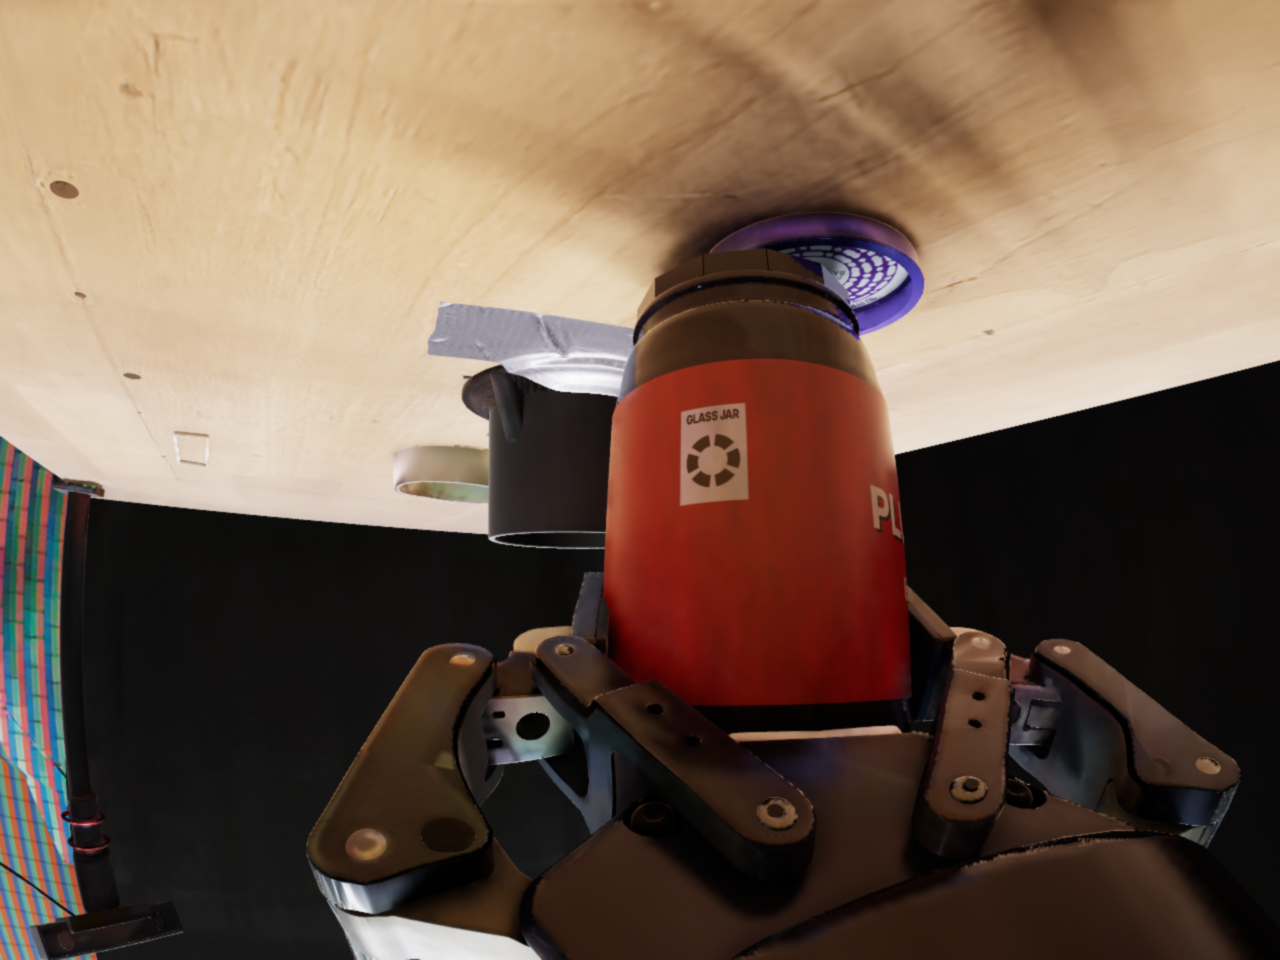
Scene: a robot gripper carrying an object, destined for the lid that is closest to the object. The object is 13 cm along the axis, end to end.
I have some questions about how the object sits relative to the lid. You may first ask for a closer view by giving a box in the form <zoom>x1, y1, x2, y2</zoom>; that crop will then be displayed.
<zoom>360, 0, 1070, 710</zoom>
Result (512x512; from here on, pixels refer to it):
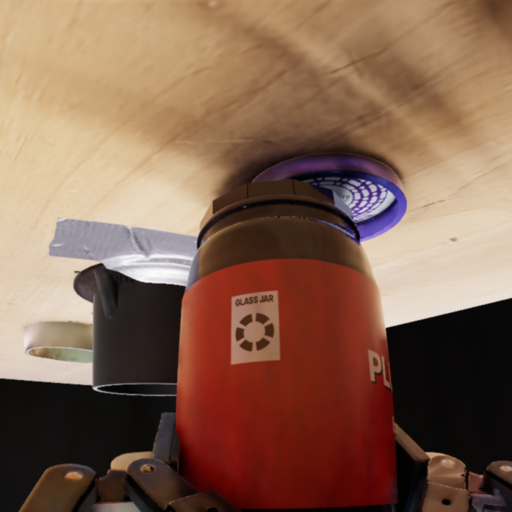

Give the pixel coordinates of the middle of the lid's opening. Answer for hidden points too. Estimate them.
(325, 215)

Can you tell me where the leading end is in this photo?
(277, 225)

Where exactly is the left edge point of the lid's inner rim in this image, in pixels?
(252, 220)

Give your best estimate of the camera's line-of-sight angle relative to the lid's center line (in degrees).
64°

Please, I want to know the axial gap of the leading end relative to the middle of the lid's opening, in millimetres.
6.0 mm

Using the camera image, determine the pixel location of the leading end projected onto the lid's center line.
(327, 228)

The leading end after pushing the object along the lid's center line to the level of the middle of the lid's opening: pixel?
(276, 211)

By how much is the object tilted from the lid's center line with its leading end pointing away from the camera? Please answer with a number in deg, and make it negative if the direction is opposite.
8

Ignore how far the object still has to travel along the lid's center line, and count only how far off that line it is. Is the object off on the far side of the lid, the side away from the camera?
No

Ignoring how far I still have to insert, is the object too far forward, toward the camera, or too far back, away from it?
It's too far forward.

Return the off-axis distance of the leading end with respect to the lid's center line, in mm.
20.7 mm
